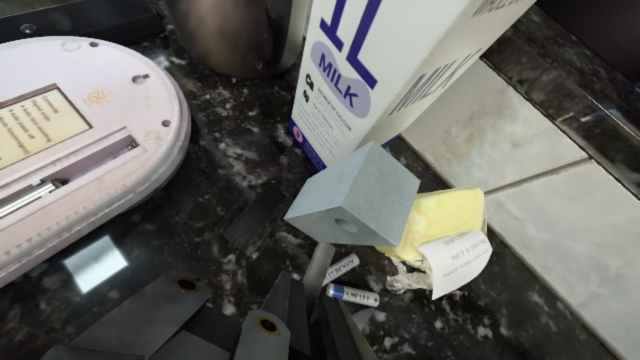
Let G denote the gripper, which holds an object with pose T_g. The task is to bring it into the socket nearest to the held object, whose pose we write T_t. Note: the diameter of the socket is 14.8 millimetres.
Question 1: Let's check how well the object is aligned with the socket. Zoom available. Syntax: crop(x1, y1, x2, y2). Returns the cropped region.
crop(240, 190, 380, 330)
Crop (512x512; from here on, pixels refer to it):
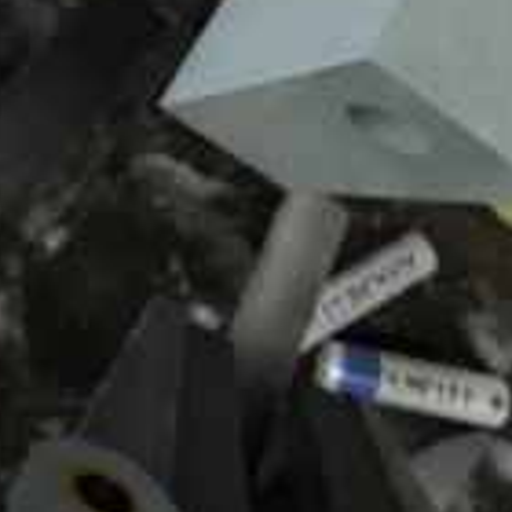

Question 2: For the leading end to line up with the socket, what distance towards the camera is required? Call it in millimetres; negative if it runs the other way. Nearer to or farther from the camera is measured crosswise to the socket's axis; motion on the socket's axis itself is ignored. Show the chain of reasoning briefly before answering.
Leading end at (318, 201), socket at (389, 130)
Gap along the axis ≈ 13.1 mm
Pushed straight in, it lands at (354, 127)
Its miss has a component of 13.4 px away from the camera
Scale that way ≈ 1.92 px/mm
Offset = 13.4 / 1.92 = 7.0 mm
So: +7.0

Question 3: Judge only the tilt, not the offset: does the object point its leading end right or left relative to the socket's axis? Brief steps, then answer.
Leading end at (318, 201)
20 mm back along its center line: (269, 328)
If it were straight, that would be at (257, 325)
The difference has a component of 12.5 px right
At about 7.09 px/mm, that's 12.5 / 7.09 = 1.8 mm
Its rear end leans asin(1.8 / 20) = 5° that way, so its leading end points left
So: Left

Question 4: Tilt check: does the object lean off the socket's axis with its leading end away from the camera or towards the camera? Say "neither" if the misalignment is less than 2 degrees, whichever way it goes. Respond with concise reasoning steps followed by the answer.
If it were straight, the object would be seen about 78° from end-on
It's seen about 69° from end-on
Its rear end leans 78 - 69 = 9° towards the camera, so its leading end points away from the camera
So: Away

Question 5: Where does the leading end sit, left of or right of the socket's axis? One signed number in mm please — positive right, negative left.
-5.1

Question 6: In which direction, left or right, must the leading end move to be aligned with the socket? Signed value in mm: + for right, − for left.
+5.1
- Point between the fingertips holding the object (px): (226, 440)
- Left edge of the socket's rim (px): (345, 108)
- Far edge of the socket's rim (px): (382, 143)
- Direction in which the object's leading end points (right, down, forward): [0.37, -0.73, 0.58]
